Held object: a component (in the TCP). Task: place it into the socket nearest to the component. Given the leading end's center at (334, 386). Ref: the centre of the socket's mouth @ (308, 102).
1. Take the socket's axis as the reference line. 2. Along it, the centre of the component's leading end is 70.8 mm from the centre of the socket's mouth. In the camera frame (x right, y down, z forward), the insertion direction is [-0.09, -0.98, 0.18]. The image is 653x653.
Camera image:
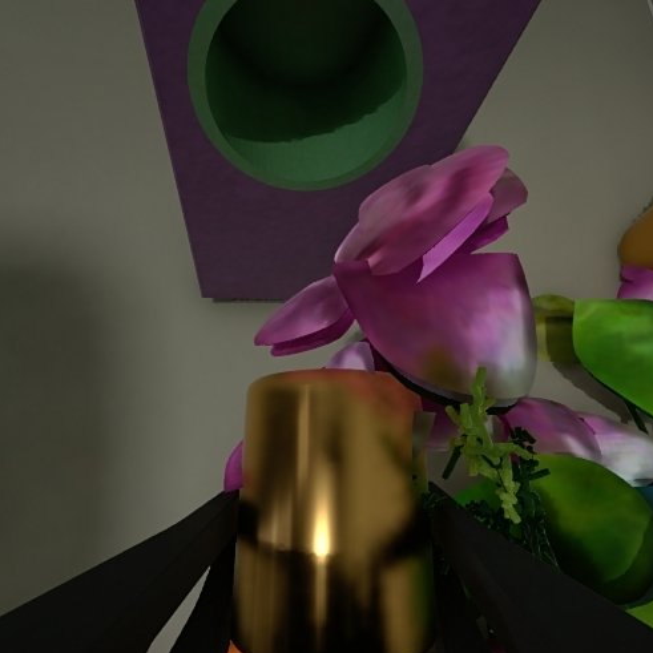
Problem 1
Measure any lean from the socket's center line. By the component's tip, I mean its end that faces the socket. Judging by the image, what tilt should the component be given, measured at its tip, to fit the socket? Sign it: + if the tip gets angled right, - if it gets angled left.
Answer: -6°
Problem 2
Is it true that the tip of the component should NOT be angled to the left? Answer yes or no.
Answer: no
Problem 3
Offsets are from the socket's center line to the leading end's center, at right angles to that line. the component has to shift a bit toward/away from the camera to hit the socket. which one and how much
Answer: toward, 19.4 mm
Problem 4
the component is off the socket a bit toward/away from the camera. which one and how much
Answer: away, 19.4 mm
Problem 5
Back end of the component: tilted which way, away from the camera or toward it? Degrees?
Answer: Away from the camera, 5°
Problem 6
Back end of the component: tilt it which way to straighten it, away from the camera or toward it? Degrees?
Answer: Toward the camera, 5°
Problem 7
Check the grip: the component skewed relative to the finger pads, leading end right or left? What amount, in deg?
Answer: Left, 1°
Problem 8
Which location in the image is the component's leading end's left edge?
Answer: (250, 385)
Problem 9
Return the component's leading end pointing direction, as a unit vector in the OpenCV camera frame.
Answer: [0.00, -1.00, 0.09]
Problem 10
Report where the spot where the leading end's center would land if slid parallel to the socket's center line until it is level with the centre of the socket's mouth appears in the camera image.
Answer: (314, 165)
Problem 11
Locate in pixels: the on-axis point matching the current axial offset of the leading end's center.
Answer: (332, 361)
